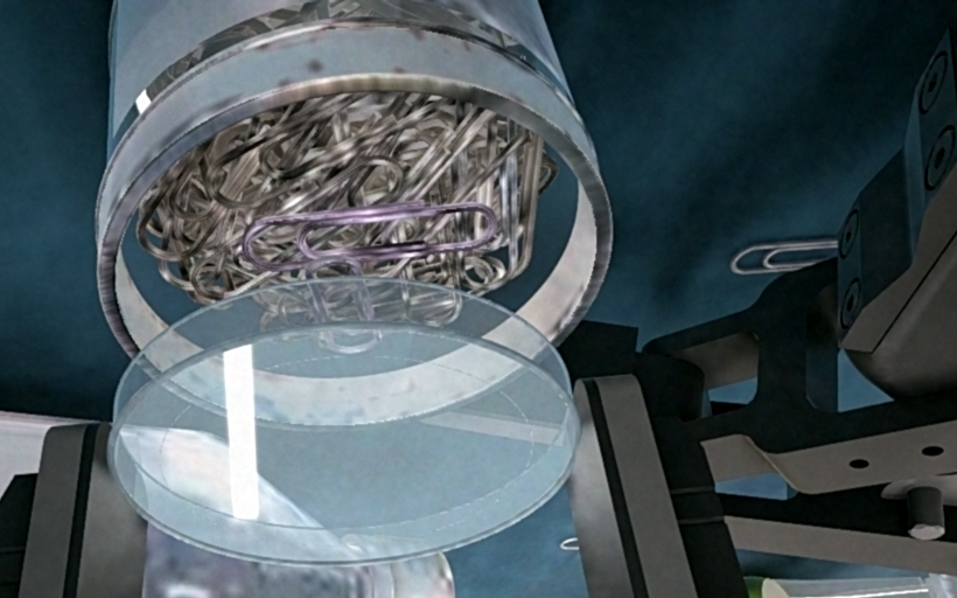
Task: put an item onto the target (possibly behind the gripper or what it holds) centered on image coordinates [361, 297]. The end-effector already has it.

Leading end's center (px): [346, 429]
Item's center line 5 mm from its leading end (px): [348, 461]
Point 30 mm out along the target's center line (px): [397, 535]
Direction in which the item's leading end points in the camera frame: [-0.07, -0.87, 0.50]
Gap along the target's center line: 2 mm
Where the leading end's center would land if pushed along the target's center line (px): [345, 417]

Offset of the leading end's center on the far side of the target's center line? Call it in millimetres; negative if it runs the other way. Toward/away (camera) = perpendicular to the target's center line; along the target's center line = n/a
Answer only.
24

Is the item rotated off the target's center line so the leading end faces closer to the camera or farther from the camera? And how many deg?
1 degree farther
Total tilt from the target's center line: 3 degrees
